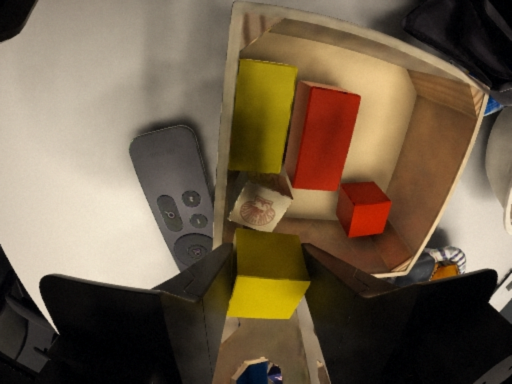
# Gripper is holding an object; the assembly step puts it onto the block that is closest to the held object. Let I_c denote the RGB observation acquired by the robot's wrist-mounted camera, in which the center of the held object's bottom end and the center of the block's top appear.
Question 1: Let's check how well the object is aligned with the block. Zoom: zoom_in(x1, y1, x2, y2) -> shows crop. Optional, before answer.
zoom_in(170, 180, 350, 360)
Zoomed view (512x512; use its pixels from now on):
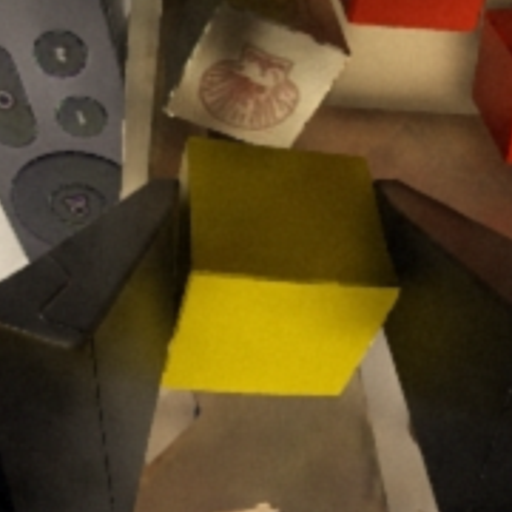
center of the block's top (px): x=255, y=84
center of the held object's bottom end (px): x=258, y=210
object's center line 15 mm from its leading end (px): x=267, y=279
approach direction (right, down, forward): [-0.06, -0.51, 0.86]
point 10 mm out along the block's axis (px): x=259, y=114
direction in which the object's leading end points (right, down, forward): [-0.07, -0.52, 0.85]
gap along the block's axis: 33.7 mm
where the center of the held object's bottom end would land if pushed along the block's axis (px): x=245, y=93
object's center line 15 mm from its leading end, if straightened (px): x=266, y=278
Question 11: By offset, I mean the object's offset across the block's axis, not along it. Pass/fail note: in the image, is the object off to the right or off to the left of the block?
Off to the left
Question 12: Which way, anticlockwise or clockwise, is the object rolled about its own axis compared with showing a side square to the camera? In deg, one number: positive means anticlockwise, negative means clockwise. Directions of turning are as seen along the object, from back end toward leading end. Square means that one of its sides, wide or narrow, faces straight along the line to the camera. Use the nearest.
-18
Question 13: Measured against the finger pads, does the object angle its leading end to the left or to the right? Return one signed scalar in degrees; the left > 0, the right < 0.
+3
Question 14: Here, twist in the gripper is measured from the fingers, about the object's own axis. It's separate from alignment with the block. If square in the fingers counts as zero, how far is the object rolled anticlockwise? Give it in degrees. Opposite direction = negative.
-11
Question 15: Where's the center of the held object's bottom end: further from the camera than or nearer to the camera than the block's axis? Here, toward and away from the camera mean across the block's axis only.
further
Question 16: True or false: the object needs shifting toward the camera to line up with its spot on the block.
True
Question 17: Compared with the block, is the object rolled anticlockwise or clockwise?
anticlockwise
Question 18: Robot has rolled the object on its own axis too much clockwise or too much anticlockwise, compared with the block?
anticlockwise
